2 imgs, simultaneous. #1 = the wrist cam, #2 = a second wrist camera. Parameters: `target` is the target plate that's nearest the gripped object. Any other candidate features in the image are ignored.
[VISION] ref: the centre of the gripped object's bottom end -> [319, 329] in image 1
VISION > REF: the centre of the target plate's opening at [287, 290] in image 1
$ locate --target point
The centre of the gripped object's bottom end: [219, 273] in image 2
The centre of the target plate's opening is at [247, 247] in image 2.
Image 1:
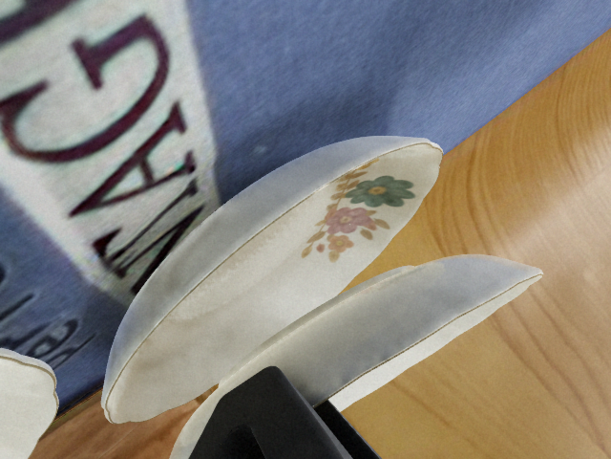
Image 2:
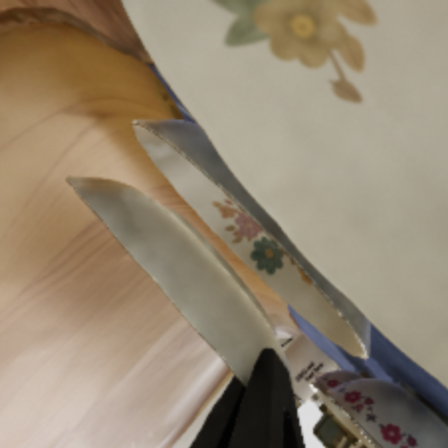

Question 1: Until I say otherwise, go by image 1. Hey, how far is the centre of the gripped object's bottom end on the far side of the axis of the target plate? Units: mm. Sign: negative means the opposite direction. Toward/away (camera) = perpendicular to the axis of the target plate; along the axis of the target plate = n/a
0.7
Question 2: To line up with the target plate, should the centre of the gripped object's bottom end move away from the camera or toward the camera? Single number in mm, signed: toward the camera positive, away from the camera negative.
0.7
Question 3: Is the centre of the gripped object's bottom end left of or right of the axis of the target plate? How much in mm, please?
0.2 mm right
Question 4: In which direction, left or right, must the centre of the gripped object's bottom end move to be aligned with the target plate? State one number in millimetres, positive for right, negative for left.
-0.2
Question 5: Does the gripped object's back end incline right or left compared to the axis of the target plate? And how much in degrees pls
8° left
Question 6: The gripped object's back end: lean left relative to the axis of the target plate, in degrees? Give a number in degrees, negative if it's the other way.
8
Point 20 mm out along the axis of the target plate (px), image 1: [332, 346]
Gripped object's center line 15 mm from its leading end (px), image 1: [348, 377]
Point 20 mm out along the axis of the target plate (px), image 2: [209, 285]
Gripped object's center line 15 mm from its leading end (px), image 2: [188, 300]
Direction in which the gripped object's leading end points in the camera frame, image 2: [0.75, -0.65, 0.14]
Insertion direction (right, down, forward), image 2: [0.70, -0.71, 0.02]
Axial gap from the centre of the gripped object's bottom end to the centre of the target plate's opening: 14.0 mm
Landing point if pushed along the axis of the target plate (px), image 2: [246, 246]
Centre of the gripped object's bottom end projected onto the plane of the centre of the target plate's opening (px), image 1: [287, 290]
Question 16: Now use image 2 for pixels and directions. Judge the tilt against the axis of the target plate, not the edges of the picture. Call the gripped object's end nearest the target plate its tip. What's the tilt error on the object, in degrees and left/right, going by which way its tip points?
4° right
